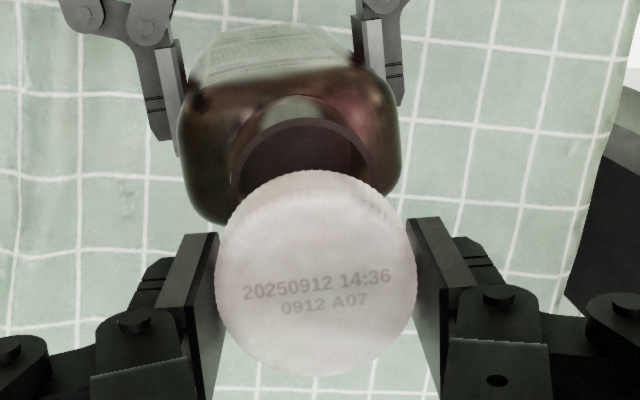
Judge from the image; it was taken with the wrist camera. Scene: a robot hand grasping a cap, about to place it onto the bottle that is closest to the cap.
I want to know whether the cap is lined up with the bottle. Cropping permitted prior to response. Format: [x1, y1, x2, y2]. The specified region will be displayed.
[100, 30, 450, 380]
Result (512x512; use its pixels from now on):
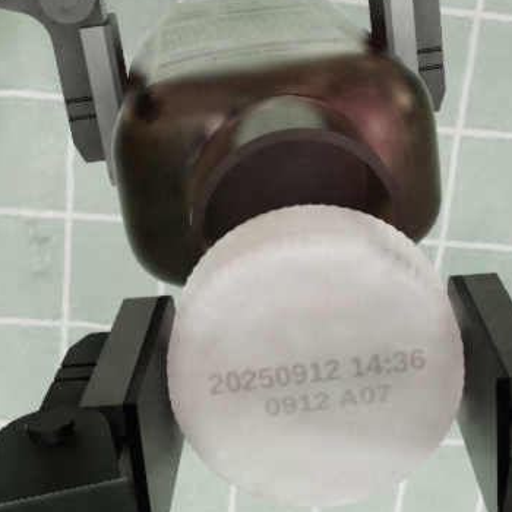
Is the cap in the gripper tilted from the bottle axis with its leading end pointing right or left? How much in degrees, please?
5° right
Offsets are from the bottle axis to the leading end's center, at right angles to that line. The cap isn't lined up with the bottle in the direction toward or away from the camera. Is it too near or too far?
Too far
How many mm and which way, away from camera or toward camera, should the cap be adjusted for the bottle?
11.1 mm toward the camera.
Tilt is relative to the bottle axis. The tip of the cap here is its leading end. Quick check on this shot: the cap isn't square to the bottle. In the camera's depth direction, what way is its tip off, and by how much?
Away from the camera, 2°
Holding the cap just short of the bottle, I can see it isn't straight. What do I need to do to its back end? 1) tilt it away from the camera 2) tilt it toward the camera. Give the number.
1
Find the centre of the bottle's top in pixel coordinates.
(299,234)
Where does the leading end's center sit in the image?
(314,337)
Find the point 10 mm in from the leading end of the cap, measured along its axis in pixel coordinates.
(315,365)
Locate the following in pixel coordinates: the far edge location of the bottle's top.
(328,330)
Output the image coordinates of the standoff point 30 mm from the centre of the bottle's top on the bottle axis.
(323,307)
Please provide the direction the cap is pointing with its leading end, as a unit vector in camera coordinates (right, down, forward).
[-0.03, -0.32, 0.95]
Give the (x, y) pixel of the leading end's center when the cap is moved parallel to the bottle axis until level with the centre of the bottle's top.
(303,300)
